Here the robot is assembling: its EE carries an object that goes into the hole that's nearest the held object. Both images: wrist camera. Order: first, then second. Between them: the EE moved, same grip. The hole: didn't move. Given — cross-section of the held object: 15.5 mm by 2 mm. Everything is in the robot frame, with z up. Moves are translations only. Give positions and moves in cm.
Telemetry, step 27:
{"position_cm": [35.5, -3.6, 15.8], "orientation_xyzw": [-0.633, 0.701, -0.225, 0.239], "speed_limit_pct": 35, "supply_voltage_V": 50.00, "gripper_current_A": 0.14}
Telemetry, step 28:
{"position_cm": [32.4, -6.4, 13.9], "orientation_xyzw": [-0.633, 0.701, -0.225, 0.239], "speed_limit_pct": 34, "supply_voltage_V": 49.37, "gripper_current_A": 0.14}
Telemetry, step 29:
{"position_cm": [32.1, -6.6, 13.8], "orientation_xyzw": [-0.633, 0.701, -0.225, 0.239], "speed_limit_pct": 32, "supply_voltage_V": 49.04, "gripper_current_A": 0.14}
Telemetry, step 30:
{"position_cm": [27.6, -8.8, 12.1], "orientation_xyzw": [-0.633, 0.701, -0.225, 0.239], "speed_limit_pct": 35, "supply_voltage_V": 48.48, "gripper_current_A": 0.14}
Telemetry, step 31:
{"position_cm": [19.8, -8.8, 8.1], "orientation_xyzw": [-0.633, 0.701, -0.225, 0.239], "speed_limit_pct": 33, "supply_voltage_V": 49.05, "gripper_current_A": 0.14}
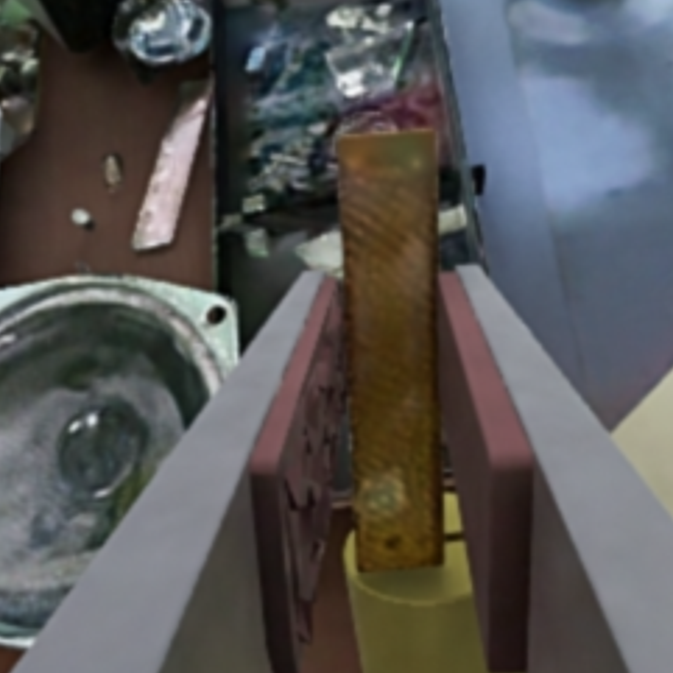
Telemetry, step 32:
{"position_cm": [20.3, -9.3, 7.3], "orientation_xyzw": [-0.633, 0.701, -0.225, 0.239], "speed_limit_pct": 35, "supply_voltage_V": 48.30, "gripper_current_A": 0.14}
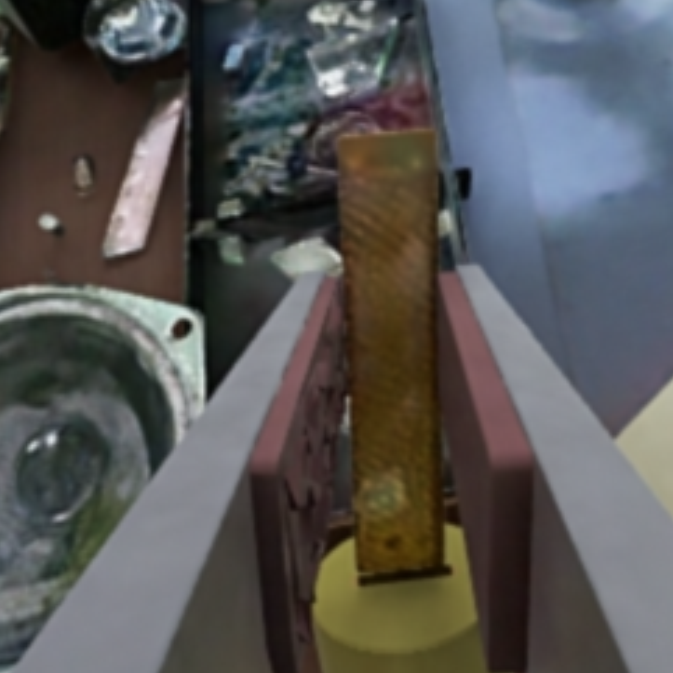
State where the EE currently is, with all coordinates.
[20.3, -9.3, 7.3]
